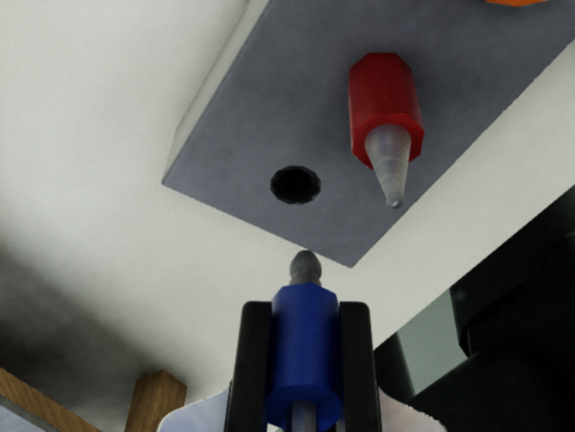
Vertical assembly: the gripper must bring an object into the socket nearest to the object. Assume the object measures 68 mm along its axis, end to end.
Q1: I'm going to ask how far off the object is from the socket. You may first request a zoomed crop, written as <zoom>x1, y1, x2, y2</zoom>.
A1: <zoom>130, 122, 440, 432</zoom>
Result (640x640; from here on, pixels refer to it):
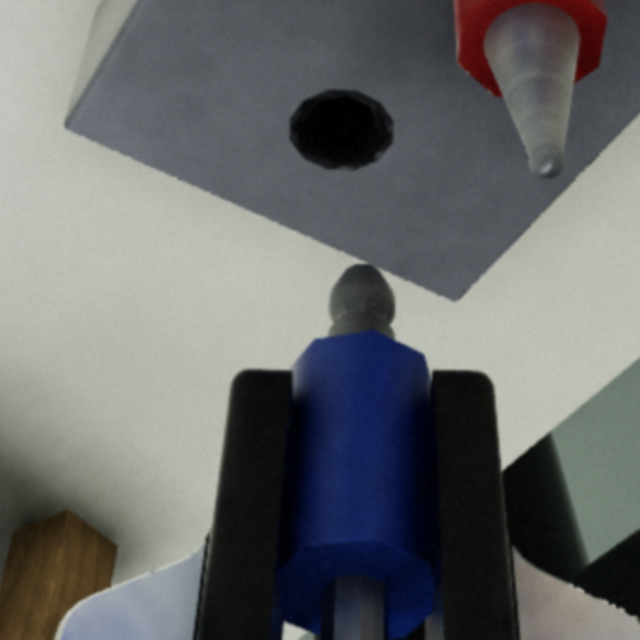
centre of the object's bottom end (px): (362, 277)
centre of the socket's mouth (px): (341, 131)
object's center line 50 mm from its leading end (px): (354, 630)
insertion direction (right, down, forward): [0.03, -0.67, 0.74]
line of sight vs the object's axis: 41°
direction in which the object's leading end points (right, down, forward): [0.04, -0.61, 0.79]
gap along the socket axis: 35 mm
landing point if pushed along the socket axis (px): (365, 100)
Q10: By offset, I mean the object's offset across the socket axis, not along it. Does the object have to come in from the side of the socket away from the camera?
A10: No
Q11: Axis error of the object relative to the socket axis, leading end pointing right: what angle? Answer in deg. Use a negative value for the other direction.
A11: 0
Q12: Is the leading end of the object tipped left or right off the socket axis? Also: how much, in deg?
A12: 0°
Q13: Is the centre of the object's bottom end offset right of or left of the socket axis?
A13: right
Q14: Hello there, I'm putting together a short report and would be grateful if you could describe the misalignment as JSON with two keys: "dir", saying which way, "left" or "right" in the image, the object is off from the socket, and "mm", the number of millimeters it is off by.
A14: {"dir": "right", "mm": 3}
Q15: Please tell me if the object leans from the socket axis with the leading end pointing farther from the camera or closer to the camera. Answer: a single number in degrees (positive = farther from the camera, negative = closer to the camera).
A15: +5
